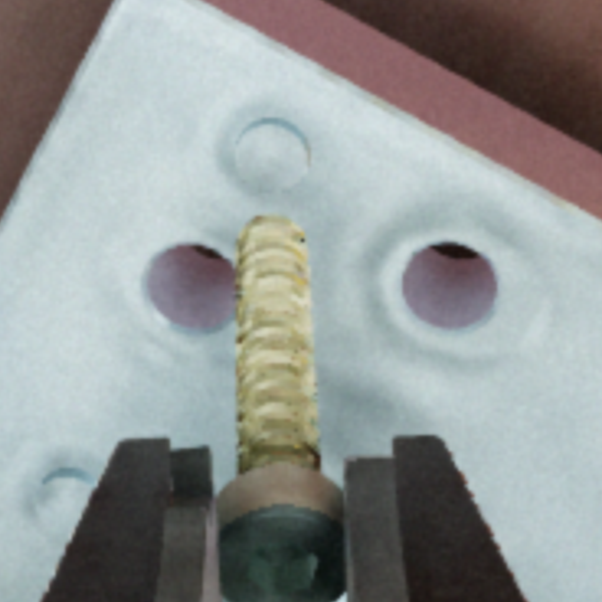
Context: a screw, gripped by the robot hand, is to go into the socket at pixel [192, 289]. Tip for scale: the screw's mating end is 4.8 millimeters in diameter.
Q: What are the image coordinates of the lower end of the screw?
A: (271, 235)
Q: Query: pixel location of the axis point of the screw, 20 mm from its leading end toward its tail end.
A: (278, 412)
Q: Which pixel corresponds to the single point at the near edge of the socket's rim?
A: (207, 249)
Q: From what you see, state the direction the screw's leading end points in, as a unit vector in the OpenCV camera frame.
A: [-0.01, -0.55, 0.84]
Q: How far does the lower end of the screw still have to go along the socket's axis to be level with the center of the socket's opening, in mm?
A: 4 mm
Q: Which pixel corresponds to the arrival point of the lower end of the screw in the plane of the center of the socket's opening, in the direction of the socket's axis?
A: (278, 214)
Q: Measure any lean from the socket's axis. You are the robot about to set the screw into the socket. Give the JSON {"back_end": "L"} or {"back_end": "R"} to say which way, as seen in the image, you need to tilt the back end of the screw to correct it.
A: {"back_end": "L"}
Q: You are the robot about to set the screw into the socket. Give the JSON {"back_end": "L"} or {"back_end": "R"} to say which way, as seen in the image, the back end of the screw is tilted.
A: {"back_end": "R"}
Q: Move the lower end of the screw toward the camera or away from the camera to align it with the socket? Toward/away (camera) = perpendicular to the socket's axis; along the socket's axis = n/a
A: Away
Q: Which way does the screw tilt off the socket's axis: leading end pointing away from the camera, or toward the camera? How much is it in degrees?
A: 4.2° toward
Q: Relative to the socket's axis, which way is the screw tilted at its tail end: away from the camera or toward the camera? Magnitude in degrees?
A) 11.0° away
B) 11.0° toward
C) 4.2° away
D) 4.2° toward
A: C
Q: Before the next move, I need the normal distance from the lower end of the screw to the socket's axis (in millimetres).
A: 9
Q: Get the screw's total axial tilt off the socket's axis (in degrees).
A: 12.1
